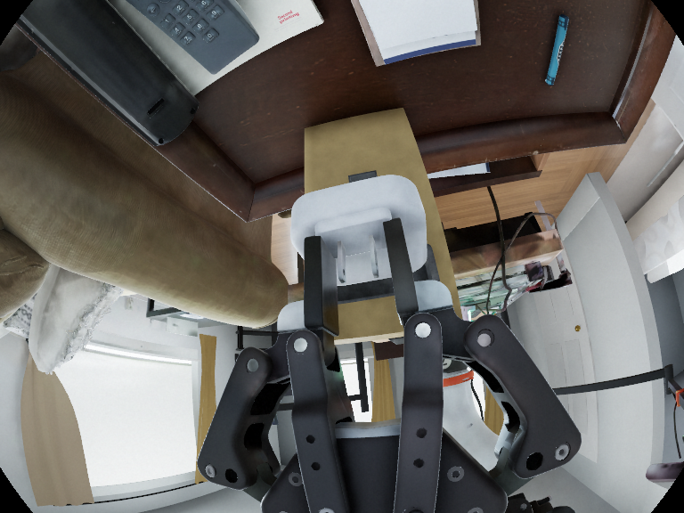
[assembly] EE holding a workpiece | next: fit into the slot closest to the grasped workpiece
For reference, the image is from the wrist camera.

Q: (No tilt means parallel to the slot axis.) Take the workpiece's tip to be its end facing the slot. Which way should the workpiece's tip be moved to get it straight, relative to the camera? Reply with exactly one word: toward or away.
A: away
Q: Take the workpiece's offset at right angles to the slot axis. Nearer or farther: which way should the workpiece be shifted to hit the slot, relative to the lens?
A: Nearer
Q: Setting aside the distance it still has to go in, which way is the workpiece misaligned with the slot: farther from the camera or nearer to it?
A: Farther
